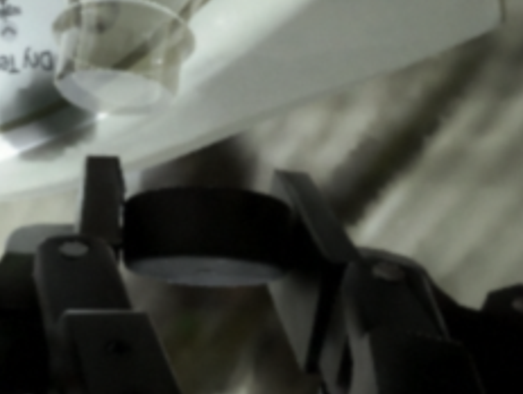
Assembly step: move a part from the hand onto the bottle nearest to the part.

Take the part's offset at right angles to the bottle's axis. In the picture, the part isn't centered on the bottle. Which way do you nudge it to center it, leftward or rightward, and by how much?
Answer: Leftward, 19.5 mm
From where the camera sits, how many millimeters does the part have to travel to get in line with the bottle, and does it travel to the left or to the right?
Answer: 19.5 mm, to the left
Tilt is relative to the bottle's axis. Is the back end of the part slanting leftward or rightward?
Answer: It slants rightward.
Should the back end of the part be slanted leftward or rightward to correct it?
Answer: It should be slanted leftward.
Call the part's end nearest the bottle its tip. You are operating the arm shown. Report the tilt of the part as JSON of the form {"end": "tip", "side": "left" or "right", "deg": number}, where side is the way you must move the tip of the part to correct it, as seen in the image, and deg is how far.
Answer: {"end": "tip", "side": "right", "deg": 4.1}
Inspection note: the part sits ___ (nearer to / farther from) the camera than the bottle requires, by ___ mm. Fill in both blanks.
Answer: Nearer to, 2.9 mm
